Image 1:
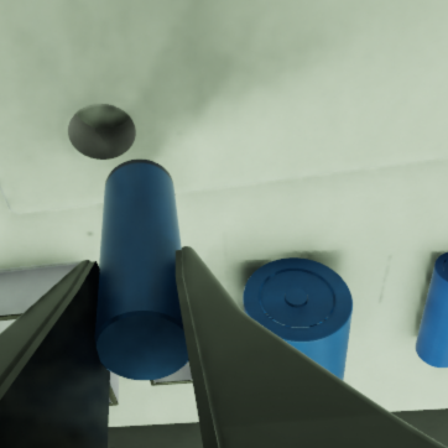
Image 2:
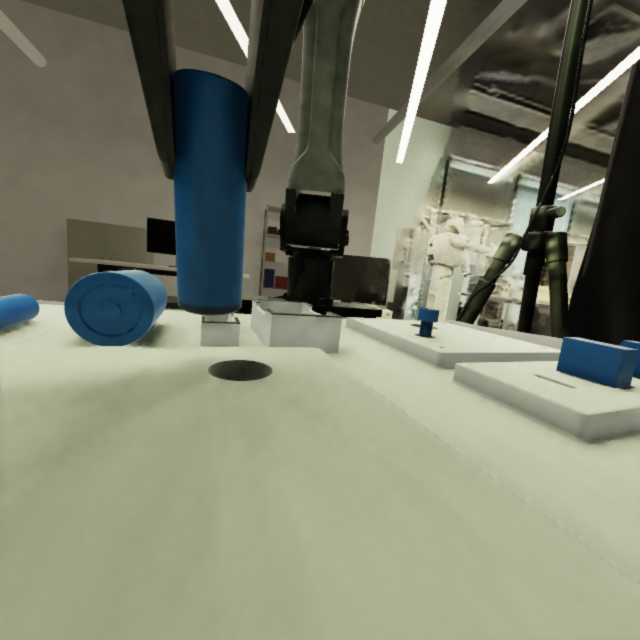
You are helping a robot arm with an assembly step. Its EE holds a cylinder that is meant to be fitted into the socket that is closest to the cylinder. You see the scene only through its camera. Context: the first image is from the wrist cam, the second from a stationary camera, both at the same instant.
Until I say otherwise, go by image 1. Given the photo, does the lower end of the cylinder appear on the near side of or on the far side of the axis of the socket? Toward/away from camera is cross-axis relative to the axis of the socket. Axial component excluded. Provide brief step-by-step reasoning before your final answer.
Image 1: leading end at [139, 188], socket at [101, 133]
Image 2: leading end at [210, 306], socket at [241, 369]
Let g be the gap along the axis, d the offset away from image 1's camera, and s the offset to the right in image 1
s ≈ 9.5 mm
In image 1 it looks 12.1 mm out along the axis: 0.59 g + 0.81 d - 0.05 s = 12.1
In image 2 it looks 16.7 mm out along the axis: 0.95 g + 0.33 d + 0.03 s = 16.7
Solving: g = 15.9 mm, d = 3.9 mm
So: Far side

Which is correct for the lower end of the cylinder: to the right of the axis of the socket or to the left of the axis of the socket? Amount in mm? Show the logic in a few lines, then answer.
Leading end at [139, 188], socket at [101, 133]
Gap along the axis ≈ 16.0 mm
Pushed straight in, it lands at [139, 146]
Its miss has a component of 37.7 px right
Scale that way ≈ 3.97 px/mm
Offset = 37.7 / 3.97 = 9.5 mm
So: Right, 9.5 mm

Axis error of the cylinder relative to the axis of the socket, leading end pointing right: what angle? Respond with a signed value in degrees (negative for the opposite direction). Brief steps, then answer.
Leading end at [139, 188]
30 mm back along its center line: [140, 270]
If it were straight, that would be at [139, 290]
The difference has a component of 0.7 px left
At about 5.2 px/mm, that's 0.7 / 5.2 = 0.1 mm
Its rear end leans asin(0.1 / 30) = 0° that way
So: 0

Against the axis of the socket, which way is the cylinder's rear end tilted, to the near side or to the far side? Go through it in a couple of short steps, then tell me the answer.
Leading end at [139, 188]
30 mm back along its center line: [140, 270]
If it were straight, that would be at [139, 290]
The difference has a component of 17.9 px to the near side
At about 3.29 px/mm, that's 17.9 / 3.29 = 5.4 mm
Its rear end leans asin(5.4 / 30) = 10° that way, so its leading end points to the far side
So: Near side
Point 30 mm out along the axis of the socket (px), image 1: [95, 217]
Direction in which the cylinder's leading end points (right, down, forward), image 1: [0.05, -0.56, 0.82]
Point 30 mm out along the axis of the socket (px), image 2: [248, 257]
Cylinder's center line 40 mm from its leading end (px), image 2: [212, 138]
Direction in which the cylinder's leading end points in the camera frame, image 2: [-0.13, 0.94, 0.32]
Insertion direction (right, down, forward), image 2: [-0.10, 0.98, 0.15]
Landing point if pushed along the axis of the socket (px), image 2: [208, 362]

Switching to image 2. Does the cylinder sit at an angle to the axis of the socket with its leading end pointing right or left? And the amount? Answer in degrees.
Right, 1°

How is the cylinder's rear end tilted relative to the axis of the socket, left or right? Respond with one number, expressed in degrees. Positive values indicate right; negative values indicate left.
-1
